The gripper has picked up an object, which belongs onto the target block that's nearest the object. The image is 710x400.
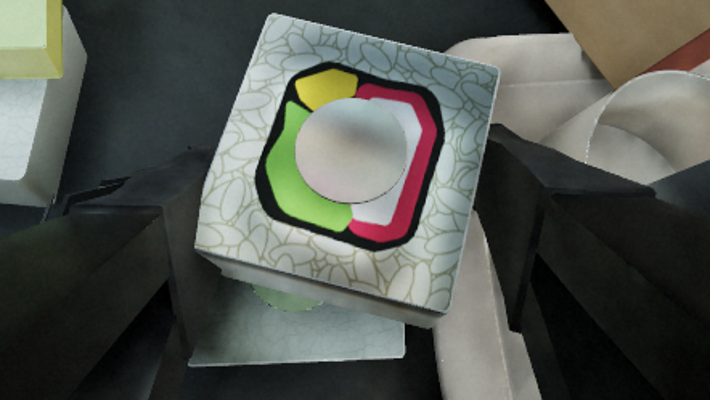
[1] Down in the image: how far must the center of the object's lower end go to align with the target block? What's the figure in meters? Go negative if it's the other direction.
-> 0.0095

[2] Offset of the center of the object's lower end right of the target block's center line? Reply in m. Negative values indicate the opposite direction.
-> 0.0081

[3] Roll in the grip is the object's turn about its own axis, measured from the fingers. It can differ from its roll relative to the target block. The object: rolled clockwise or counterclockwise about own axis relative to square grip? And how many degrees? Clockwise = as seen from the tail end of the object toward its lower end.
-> clockwise, 16°

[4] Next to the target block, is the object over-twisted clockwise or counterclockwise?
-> clockwise

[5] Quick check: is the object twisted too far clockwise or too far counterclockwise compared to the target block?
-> clockwise

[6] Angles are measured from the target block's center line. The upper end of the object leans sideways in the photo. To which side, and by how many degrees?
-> Left, 13°

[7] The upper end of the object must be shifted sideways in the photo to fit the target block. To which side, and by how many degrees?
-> Right, 13°

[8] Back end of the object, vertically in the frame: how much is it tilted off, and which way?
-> 3°, up

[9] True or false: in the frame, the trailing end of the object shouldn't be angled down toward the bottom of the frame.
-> False
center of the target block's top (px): (302, 255)
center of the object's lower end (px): (355, 198)
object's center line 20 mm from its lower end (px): (352, 158)
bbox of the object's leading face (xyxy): [220, 83, 476, 330]
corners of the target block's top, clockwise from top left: (197, 151), (400, 162), (407, 358), (183, 368)
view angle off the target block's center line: 11°

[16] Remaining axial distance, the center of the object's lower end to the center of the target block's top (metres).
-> Can't tell exactly when looking along the axis: about 0.0040 to 0.0160 m. A look from the side would help.
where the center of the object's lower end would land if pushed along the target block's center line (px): (347, 206)
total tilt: 14°
